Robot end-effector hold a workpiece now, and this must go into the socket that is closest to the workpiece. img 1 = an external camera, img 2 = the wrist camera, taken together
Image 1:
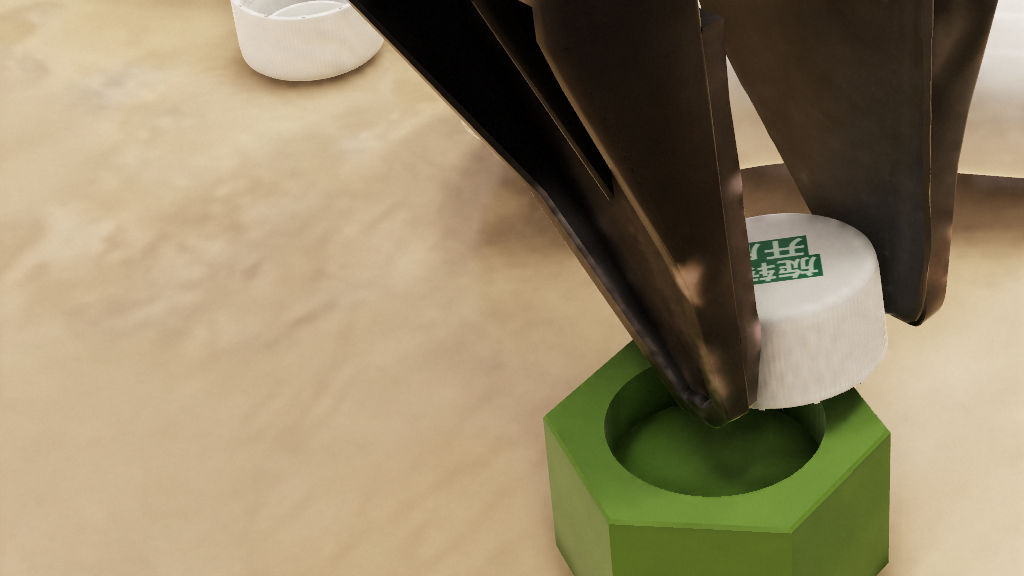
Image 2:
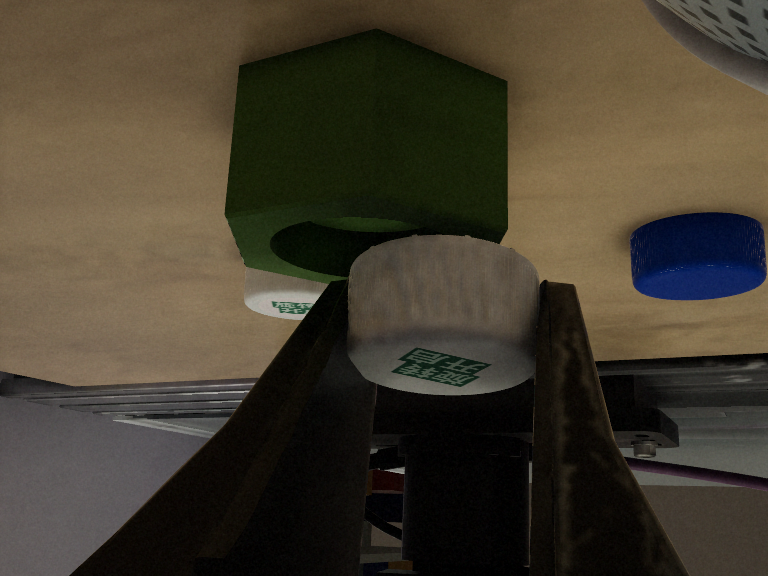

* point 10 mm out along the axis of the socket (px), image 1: (711, 367)
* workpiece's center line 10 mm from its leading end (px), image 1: (774, 293)
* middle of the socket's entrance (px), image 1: (714, 421)
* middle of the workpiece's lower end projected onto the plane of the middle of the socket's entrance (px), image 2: (444, 247)

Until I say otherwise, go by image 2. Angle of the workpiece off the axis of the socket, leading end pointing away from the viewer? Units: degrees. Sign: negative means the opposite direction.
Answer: 9

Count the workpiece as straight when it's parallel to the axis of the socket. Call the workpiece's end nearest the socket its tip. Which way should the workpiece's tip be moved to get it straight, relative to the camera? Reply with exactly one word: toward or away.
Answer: toward

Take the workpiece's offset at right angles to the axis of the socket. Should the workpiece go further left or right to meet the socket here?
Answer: left
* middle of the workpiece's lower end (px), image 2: (443, 278)
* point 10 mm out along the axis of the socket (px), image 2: (362, 309)

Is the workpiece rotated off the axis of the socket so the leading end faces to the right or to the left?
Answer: right

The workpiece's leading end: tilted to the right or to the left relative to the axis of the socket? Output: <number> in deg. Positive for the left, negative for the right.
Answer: -2

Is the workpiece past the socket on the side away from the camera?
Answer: No

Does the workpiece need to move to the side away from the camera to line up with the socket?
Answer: Yes
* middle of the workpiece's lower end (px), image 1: (782, 352)
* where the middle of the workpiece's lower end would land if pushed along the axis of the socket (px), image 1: (783, 380)
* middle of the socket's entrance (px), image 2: (365, 251)
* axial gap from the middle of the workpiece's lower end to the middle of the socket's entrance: 5.2 mm
